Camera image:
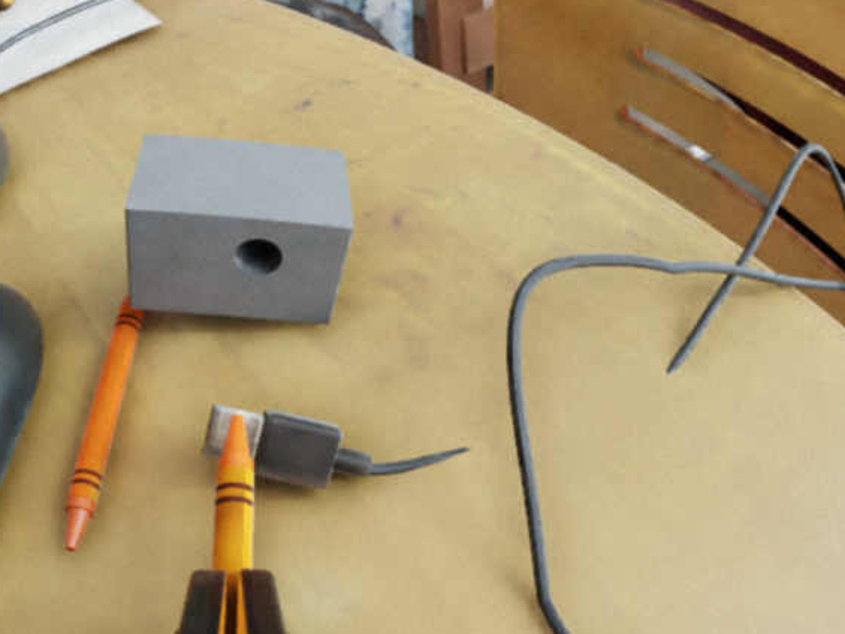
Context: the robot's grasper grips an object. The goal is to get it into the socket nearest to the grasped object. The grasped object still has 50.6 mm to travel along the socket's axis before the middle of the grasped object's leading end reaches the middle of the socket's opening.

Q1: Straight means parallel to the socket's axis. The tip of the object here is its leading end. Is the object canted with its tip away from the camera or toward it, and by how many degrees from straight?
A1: Tip toward the camera, 6.7°

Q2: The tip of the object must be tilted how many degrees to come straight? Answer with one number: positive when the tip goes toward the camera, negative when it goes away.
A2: -6.7°

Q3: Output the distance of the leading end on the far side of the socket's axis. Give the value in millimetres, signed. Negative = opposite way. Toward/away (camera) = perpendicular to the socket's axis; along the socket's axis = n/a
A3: 2

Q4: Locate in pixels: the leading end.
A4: x=237, y=415

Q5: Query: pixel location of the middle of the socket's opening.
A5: x=258, y=257

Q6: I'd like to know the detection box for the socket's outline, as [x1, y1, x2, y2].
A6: [234, 239, 282, 275]

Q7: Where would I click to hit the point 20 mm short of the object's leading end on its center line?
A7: x=234, y=500

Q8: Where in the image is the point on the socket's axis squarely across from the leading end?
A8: x=253, y=411
